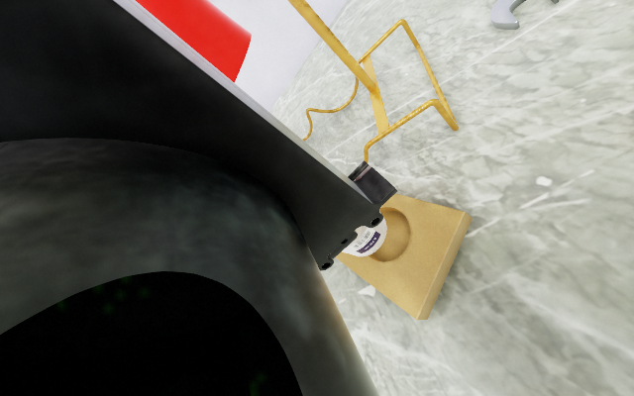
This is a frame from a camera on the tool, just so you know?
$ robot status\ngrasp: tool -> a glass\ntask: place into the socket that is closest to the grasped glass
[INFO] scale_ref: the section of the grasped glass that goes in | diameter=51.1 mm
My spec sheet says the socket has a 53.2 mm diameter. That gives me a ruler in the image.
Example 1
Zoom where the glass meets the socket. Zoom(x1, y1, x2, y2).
zoom(330, 180, 460, 310)
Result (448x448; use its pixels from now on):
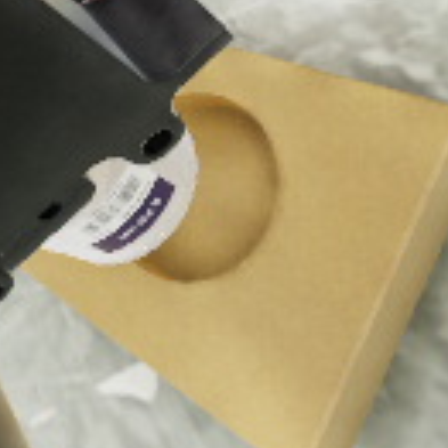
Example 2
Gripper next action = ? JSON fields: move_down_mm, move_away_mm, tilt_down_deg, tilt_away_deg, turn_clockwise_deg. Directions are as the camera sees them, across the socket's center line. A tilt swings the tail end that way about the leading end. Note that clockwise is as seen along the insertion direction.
{"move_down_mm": -5.8, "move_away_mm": -13.1, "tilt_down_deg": 8, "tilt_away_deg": -1, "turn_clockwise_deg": 0}
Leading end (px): (117, 180)
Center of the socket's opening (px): (184, 184)
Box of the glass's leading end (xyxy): [48, 102, 198, 265]
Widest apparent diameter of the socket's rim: 192 px
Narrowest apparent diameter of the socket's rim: 170 px
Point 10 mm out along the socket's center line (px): (164, 175)
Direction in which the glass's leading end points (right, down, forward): [0.68, 0.45, 0.58]
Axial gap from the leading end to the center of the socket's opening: 11 mm
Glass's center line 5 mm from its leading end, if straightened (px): (107, 175)
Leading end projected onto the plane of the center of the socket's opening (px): (140, 188)
